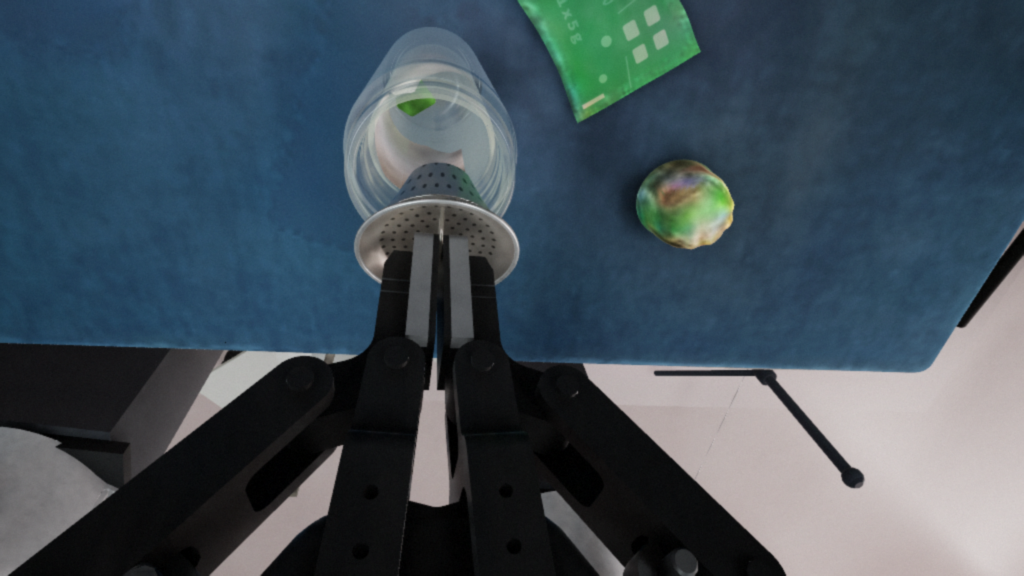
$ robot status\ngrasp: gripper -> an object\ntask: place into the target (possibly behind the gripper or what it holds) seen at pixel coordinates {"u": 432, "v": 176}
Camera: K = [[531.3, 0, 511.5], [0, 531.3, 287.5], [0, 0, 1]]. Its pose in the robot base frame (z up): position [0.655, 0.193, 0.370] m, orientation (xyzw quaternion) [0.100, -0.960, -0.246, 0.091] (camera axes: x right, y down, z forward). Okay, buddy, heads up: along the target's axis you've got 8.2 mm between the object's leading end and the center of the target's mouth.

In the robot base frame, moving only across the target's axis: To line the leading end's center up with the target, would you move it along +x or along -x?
+x

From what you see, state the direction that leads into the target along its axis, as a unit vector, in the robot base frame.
[0.00, 0.00, -1.00]

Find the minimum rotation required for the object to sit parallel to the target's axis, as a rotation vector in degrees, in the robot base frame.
[27, 3, 0]

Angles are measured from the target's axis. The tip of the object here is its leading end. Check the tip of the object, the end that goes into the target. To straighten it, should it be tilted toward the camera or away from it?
Away from it

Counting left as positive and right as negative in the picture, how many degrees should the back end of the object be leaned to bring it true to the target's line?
-2°

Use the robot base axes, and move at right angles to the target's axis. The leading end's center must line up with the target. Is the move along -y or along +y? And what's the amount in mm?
+y, 0.1 mm

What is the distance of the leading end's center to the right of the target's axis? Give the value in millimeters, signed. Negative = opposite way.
2.5

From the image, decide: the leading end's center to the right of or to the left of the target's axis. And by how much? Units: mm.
right, 2.5 mm

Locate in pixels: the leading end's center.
(439, 186)

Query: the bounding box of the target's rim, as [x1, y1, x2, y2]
[353, 98, 506, 245]

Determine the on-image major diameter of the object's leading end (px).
68 px

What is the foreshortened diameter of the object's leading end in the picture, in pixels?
47 px

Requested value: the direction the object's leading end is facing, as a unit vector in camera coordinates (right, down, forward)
[-0.06, -0.84, 0.54]

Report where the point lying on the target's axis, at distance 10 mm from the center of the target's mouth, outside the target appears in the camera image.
(431, 186)

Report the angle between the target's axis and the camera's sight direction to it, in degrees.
18°

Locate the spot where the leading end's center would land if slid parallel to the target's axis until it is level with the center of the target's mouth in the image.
(439, 177)

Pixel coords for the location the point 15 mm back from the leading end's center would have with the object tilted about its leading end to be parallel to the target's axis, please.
(440, 203)

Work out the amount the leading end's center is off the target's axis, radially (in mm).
2.5 mm
